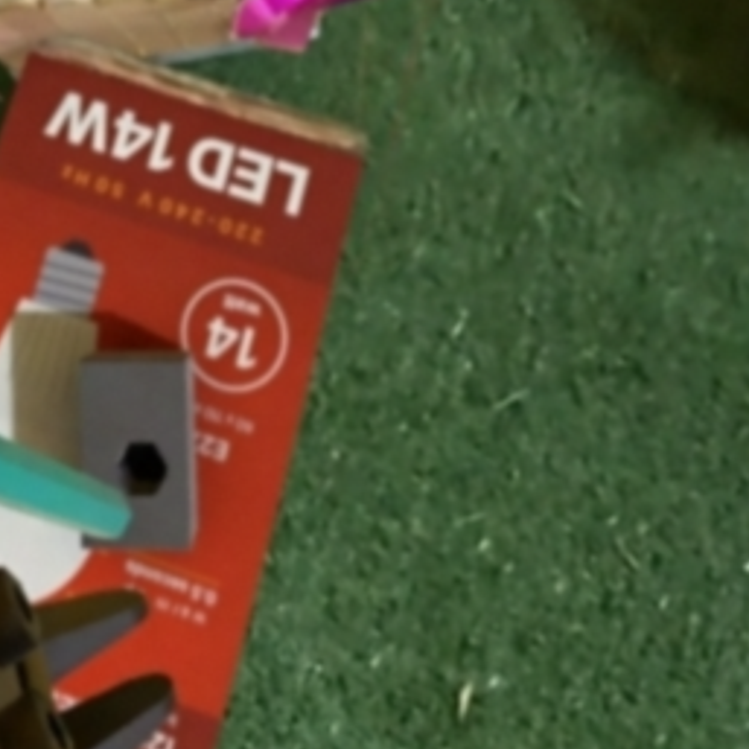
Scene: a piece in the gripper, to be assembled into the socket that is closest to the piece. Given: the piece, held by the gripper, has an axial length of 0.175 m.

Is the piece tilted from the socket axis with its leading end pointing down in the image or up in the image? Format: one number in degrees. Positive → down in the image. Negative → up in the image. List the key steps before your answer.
Leading end at (108, 513)
50 mm back along its center line: (28, 482)
If it were straight, that would be at (73, 570)
The difference has a component of 85.0 px up in the image
At about 8.32 px/mm, that's 85.0 / 8.32 = 10.2 mm
Its tail end leans asin(10.2 / 50) = 12° that way, so its leading end points down in the image
Answer: 12
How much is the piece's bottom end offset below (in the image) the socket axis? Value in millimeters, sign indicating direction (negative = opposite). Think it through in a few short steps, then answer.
Leading end at (108, 513), socket at (140, 469)
Gap along the axis ≈ 31.8 mm
Pushed straight in, it lands at (124, 487)
Its miss has a component of 18.3 px down in the image
Scale that way ≈ 6.22 px/mm
Offset = 18.3 / 6.22 = 2.9 mm
Answer: 2.9
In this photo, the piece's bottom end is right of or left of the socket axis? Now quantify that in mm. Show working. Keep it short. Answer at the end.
Leading end at (108, 513), socket at (140, 469)
Gap along the axis ≈ 31.8 mm
Pushed straight in, it lands at (124, 487)
Its miss has a component of 15.9 px left
Scale that way ≈ 5.69 px/mm
Offset = 15.9 / 5.69 = 2.8 mm
Answer: Left, 2.8 mm
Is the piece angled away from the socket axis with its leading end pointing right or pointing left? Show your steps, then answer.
Leading end at (108, 513)
50 mm back along its center line: (28, 482)
If it were straight, that would be at (73, 570)
The difference has a component of 46.3 px left
At about 7.52 px/mm, that's 46.3 / 7.52 = 6.2 mm
Its tail end leans asin(6.2 / 50) = 7° that way, so its leading end points right
Answer: Right
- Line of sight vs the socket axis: 8°
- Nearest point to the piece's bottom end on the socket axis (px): (125, 493)
